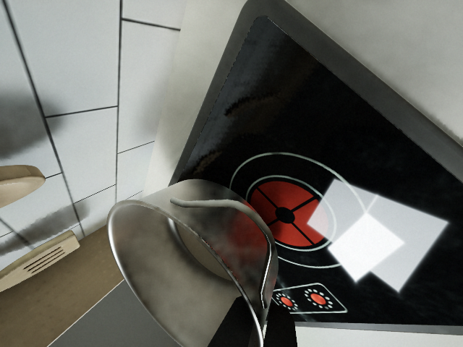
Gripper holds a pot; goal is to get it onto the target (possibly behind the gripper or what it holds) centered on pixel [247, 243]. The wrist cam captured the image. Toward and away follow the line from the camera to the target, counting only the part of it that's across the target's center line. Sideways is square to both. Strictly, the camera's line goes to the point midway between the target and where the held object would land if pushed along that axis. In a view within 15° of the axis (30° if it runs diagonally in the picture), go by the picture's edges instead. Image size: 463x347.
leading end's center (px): (216,236)
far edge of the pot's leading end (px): (198,263)
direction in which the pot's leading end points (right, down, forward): [0.49, -0.34, 0.80]
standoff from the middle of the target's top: 18.1 mm
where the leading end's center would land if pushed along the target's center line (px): (228,222)
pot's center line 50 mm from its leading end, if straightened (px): (168,290)
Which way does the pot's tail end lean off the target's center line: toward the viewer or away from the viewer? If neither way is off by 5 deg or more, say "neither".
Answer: toward
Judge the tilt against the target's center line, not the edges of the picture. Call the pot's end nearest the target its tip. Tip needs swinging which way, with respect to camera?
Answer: Toward the camera.
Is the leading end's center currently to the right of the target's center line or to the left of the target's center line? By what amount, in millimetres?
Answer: left, 24.7 mm
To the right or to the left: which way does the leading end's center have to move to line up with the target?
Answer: right
